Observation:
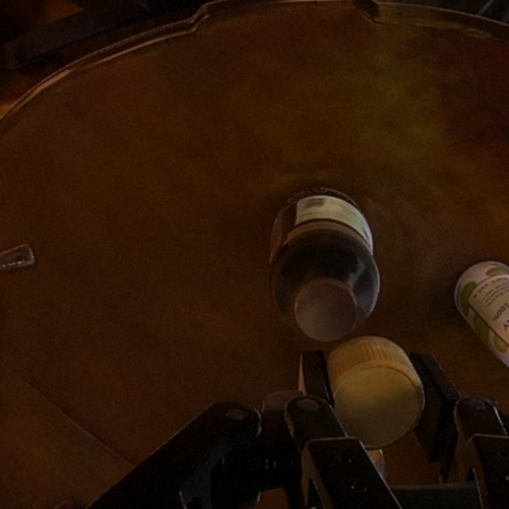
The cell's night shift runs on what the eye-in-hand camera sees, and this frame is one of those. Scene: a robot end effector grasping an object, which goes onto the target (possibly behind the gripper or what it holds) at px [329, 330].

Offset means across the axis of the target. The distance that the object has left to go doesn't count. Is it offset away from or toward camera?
Away
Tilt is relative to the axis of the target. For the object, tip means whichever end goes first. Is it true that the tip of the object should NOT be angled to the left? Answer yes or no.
yes
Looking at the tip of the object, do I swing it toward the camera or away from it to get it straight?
Toward
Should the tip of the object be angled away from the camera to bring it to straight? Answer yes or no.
no
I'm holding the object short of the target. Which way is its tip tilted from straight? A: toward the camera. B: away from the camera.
B
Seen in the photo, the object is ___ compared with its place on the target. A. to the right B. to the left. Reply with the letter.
A
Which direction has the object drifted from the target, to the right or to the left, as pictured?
It has drifted to the right.
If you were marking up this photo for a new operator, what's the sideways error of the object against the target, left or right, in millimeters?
Right, 9.9 mm
